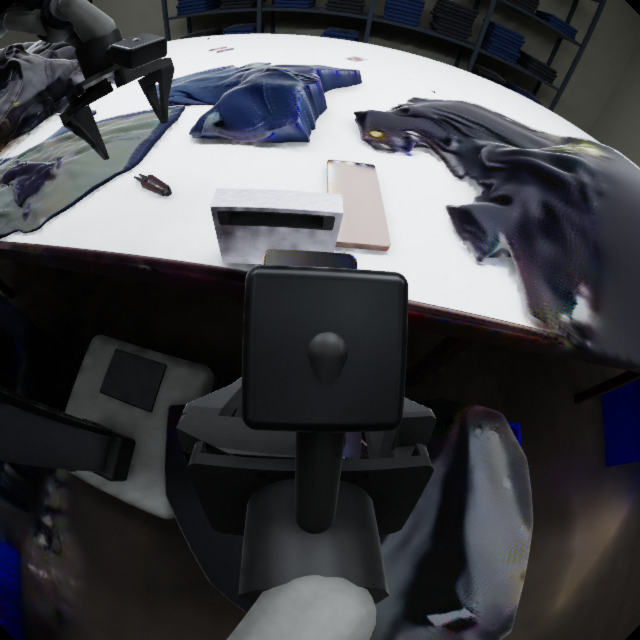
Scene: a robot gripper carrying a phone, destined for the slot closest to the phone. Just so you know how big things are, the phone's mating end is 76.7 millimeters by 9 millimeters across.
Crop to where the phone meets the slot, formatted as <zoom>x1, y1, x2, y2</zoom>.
<zoom>190, 90, 440, 340</zoom>
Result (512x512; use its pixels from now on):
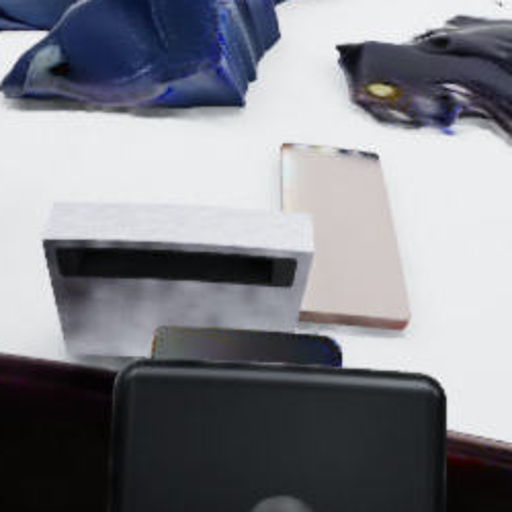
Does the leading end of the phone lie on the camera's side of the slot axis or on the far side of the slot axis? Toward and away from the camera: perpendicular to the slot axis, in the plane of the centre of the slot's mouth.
Far side
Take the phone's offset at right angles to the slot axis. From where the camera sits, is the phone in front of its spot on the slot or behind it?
behind
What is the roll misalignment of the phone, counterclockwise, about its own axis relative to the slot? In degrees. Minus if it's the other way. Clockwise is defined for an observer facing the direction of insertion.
1
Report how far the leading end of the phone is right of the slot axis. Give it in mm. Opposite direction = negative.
31.6
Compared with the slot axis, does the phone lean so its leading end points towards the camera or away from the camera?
Towards
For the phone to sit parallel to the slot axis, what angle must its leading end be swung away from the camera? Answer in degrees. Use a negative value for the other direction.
7
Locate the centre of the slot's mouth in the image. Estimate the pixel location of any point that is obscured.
[175, 265]
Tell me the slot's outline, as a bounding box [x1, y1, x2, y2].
[76, 250, 275, 284]
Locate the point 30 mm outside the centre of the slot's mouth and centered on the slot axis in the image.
[168, 319]
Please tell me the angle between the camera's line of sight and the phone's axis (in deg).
58
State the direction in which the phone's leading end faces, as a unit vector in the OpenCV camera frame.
[0.02, -0.94, 0.34]
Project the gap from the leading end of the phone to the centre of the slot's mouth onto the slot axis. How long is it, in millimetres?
27.4 mm
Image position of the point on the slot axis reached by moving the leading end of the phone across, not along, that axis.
[168, 314]
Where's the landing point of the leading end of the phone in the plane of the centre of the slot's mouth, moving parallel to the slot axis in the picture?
[248, 285]
